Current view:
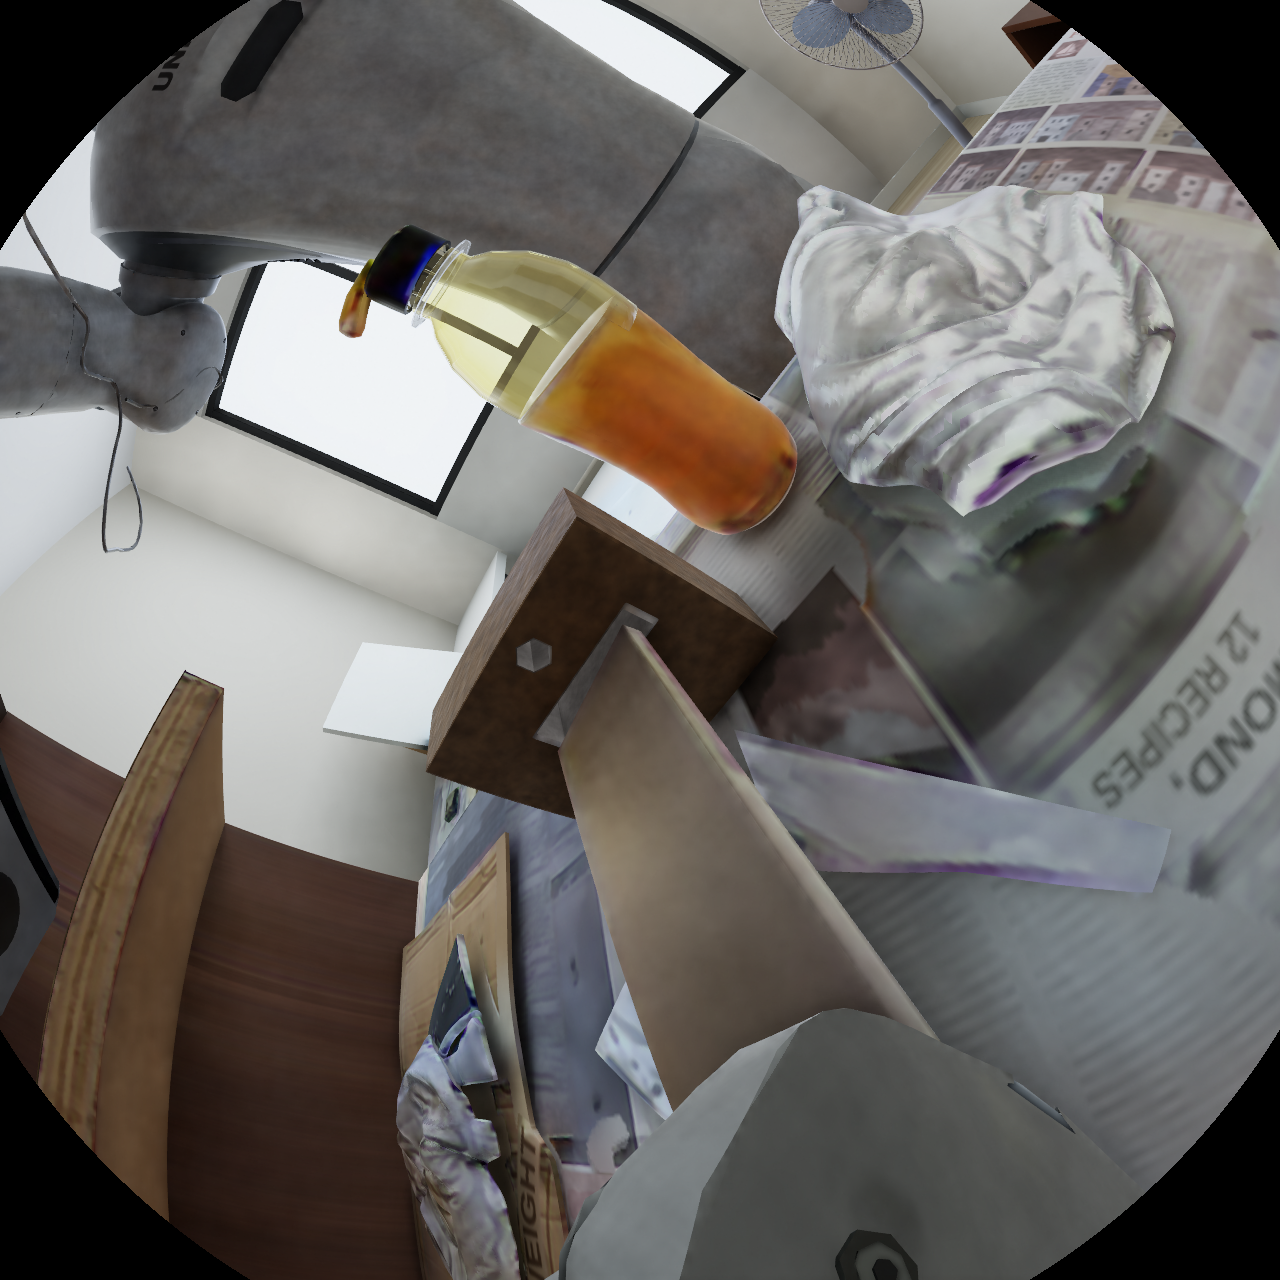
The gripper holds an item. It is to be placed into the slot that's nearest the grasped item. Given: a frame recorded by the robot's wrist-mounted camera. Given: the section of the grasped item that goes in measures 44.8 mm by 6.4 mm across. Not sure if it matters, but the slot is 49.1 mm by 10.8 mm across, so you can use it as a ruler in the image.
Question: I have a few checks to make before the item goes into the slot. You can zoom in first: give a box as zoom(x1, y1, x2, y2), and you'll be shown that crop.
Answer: zoom(280, 450, 950, 1120)
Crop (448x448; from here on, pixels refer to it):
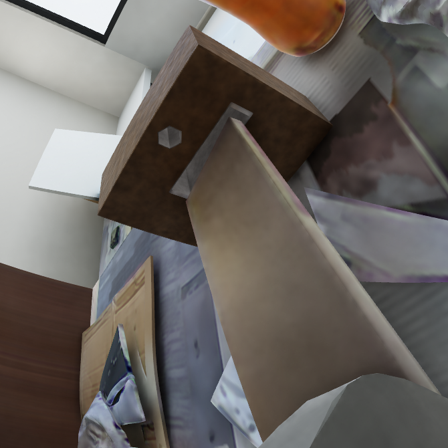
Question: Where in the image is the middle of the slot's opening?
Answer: (208, 154)
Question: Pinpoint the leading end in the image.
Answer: (212, 162)
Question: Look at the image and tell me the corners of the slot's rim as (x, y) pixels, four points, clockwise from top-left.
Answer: (229, 105), (249, 116), (191, 196), (171, 189)
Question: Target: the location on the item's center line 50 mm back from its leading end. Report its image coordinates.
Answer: (245, 236)
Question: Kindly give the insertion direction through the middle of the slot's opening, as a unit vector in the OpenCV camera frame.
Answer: [-0.24, -0.49, 0.83]
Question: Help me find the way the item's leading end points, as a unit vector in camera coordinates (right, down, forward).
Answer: [-0.28, -0.39, 0.87]
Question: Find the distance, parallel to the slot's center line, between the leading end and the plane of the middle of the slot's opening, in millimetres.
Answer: 2.9 mm
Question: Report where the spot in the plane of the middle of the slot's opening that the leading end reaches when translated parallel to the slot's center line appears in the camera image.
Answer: (210, 158)
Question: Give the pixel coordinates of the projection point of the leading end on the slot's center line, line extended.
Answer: (209, 158)
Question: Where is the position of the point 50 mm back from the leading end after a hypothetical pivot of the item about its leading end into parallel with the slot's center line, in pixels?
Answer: (239, 248)
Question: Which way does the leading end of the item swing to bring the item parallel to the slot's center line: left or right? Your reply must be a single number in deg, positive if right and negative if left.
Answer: 4
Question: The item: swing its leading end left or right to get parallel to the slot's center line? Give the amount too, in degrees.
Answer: right, 4 degrees
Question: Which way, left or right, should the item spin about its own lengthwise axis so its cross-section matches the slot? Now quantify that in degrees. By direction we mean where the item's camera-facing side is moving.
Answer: right, 5 degrees
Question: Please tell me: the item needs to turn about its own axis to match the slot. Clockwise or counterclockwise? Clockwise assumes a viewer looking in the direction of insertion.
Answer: clockwise
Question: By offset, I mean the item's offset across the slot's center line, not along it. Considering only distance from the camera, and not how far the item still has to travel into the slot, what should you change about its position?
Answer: Move it closer to the camera
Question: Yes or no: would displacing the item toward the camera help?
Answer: Yes
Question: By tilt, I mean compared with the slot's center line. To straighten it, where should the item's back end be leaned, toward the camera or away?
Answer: It should be leaned away from the camera.
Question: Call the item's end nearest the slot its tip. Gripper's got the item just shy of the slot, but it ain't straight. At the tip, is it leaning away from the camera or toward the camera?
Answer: Away
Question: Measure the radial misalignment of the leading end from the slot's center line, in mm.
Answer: 2.2 mm
